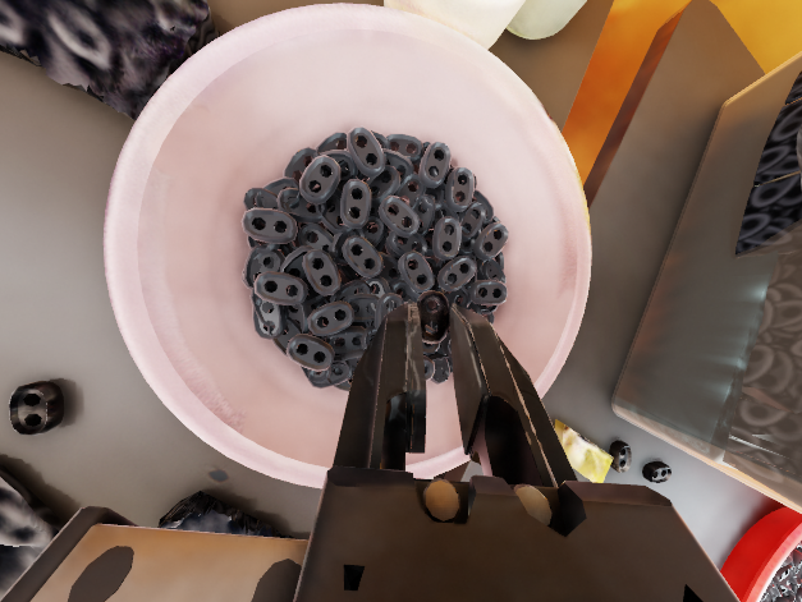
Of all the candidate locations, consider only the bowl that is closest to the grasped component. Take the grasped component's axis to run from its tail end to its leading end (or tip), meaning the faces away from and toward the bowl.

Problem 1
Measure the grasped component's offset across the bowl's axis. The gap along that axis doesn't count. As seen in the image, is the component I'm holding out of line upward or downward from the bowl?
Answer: downward
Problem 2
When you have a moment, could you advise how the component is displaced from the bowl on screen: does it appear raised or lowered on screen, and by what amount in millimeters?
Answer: Lowered, 23.1 mm
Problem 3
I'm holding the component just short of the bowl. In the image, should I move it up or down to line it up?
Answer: up
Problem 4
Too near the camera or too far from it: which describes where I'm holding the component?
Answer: Too far from it.
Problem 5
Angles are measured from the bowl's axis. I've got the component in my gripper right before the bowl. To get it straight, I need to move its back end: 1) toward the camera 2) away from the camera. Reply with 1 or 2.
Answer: 2
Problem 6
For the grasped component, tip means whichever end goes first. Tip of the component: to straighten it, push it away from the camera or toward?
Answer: Toward
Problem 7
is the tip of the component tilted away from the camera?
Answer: yes
